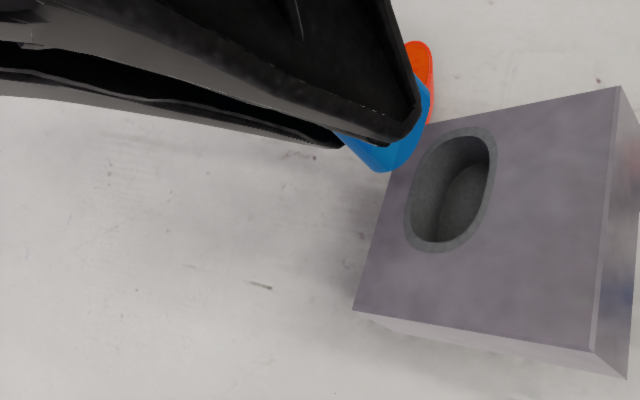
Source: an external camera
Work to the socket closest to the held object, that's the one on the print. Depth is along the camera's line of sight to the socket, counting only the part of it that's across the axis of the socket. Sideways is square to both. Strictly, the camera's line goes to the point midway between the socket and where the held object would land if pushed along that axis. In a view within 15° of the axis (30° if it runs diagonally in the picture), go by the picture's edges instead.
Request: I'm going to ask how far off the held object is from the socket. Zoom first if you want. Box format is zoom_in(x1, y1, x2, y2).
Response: zoom_in(270, 40, 530, 300)
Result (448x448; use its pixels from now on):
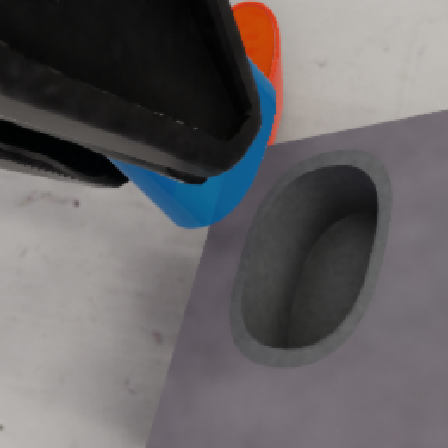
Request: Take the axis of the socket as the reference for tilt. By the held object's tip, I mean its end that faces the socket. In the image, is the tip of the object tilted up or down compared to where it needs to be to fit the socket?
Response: down
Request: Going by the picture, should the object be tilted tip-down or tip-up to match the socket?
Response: tip-up
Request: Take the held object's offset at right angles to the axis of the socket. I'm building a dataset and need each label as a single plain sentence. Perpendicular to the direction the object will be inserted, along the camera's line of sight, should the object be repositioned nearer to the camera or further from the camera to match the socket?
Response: It should be repositioned nearer to the camera.
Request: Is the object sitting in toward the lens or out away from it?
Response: out
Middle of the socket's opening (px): (307, 253)
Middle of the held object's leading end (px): (222, 151)
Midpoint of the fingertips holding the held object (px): (145, 189)
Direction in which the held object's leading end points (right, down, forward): [0.65, 0.49, 0.59]
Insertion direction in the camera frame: [0.67, 0.45, 0.59]
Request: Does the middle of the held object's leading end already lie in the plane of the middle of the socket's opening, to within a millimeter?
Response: No
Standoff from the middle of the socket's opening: 21.8 mm
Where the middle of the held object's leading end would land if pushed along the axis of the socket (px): (297, 224)
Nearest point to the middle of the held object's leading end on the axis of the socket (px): (230, 181)
